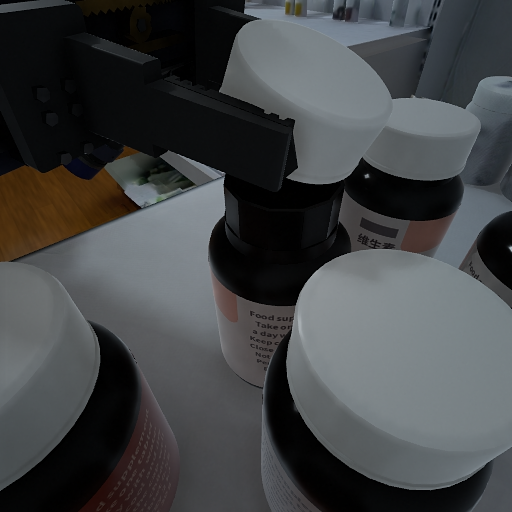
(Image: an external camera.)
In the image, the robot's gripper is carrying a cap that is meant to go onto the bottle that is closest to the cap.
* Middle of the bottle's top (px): (282, 176)
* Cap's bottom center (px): (290, 126)
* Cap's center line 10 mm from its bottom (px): (304, 98)
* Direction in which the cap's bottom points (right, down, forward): [-0.32, 0.52, 0.79]
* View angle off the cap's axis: 59 degrees
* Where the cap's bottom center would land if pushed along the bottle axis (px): (287, 175)

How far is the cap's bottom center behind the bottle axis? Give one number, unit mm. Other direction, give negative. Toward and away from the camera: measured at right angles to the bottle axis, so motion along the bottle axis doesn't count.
1.2

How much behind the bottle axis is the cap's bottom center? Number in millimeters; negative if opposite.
1.2

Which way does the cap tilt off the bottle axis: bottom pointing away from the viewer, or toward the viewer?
Away

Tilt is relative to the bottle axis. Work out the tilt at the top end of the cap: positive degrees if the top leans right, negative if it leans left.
+20°

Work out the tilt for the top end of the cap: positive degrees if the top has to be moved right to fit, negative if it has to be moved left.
-20°
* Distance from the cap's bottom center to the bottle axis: 2.0 mm
